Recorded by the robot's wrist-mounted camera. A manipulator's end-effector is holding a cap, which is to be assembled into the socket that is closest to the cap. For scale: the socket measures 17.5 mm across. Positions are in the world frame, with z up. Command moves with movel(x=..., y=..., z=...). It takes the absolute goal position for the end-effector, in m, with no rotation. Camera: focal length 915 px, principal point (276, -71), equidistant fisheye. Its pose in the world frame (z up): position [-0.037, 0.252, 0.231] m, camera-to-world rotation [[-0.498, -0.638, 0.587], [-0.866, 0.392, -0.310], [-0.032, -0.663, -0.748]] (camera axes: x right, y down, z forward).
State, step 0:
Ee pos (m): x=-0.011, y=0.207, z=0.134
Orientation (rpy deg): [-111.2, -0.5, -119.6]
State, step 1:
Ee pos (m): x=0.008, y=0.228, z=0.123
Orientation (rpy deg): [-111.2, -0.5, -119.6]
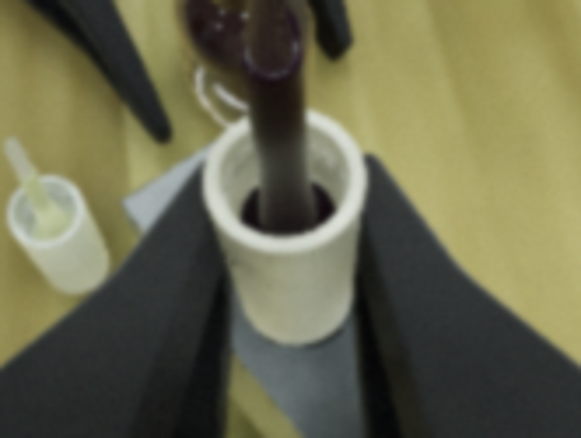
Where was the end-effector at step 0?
x=-0.011, y=0.207, z=0.134

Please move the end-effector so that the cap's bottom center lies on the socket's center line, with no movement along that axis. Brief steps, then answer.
Now at x=0.008, y=0.228, z=0.123
Move by x=0.001, y=-0.001, z=0.000
x: 0.008 + 0.001 = 0.009
y: 0.228 - 0.001 = 0.227
z: 0.123 + 0.000 = 0.123
So: movel(x=0.009, y=0.227, z=0.123)

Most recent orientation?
[-111.2, -0.5, -119.6]
